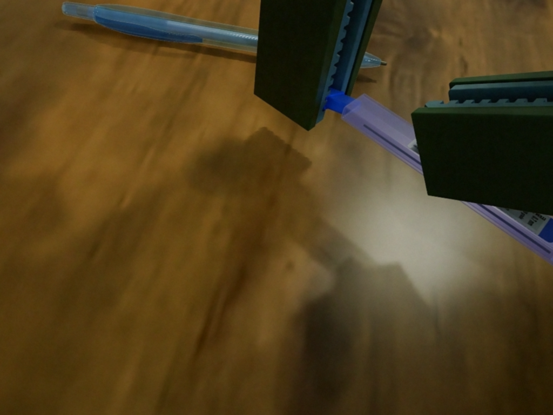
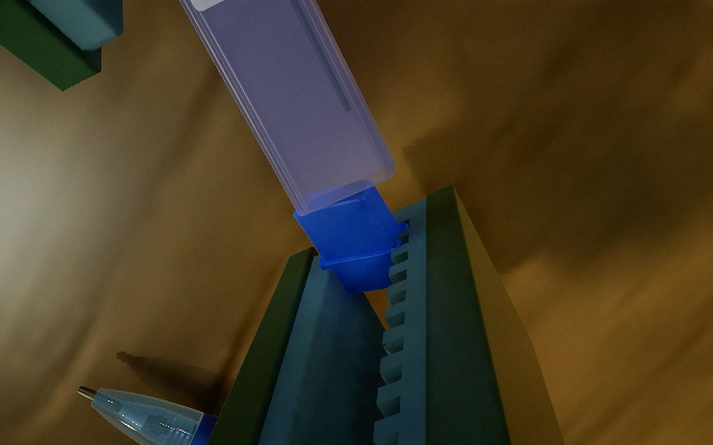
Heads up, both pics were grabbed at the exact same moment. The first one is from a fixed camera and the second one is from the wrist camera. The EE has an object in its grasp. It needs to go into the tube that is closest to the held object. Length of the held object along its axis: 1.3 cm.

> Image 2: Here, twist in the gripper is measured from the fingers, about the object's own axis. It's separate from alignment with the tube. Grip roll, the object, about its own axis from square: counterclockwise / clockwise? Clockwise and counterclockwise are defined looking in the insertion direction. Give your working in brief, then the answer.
Across its leading end, its midline runs from (294, 204) to (367, 187)
Square in the fingers, that would run from (292, 213) to (369, 178)
So it's rolled about 18° counterclockwise
So: Counterclockwise
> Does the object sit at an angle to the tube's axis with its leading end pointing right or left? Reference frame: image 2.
Left
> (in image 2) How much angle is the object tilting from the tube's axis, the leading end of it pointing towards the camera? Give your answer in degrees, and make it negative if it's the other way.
13
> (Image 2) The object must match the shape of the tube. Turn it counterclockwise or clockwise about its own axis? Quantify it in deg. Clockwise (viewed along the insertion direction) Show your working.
Across its leading end, its midline runs from (294, 204) to (367, 187)
Matched to the tube, that would run from (292, 213) to (369, 178)
So it's rolled about 19° counterclockwise
So: 19 degrees clockwise
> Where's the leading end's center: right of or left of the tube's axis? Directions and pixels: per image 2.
Left
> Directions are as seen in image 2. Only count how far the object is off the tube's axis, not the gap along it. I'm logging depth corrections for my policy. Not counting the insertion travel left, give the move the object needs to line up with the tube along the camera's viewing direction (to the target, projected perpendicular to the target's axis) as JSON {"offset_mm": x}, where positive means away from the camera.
{"offset_mm": -3.8}
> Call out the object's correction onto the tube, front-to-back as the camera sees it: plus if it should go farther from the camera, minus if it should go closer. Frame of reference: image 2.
-3.8 mm
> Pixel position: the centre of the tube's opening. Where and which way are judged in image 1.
(352, 105)
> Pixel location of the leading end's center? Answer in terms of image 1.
(353, 108)
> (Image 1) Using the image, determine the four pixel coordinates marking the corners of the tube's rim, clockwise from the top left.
(344, 107), (363, 94), (360, 103), (341, 117)
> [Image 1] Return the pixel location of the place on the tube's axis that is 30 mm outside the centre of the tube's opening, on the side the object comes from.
(280, 56)
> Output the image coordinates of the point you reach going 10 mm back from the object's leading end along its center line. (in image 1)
(327, 98)
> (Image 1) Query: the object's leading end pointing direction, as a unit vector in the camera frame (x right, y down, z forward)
[0.75, 0.43, -0.51]
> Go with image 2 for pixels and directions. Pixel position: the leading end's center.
(330, 196)
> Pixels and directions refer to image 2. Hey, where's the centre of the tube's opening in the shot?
(348, 189)
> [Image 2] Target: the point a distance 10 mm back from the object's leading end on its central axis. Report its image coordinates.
(372, 260)
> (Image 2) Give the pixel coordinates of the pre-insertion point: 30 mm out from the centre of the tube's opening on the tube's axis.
(465, 412)
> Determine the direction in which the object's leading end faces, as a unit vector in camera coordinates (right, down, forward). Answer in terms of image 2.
[-0.46, -0.71, -0.53]
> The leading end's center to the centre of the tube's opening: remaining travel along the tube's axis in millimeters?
0.9 mm
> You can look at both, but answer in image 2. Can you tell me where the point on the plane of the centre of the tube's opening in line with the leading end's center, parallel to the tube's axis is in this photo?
(326, 189)
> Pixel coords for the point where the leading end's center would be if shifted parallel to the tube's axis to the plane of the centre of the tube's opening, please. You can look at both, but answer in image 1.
(355, 109)
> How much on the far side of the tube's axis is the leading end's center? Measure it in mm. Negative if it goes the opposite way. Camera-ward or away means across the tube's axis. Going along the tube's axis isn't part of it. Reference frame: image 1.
4.2
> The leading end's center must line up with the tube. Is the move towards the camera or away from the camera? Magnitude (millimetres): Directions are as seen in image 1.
4.2 mm towards
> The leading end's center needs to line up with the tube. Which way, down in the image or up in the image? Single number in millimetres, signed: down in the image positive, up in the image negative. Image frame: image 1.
-0.5
